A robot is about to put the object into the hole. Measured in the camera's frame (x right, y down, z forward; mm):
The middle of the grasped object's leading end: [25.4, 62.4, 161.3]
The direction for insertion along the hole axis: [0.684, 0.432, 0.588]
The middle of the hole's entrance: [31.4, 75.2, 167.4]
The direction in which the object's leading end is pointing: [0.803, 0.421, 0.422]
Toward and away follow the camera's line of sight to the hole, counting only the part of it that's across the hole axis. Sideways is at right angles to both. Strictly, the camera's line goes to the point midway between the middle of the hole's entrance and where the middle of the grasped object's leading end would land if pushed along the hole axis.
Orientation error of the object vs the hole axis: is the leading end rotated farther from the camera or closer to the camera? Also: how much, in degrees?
Closer, 12°
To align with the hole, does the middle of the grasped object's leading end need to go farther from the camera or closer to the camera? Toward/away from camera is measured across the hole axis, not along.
Farther
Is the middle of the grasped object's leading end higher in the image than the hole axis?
Yes
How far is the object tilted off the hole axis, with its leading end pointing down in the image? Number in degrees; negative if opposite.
1
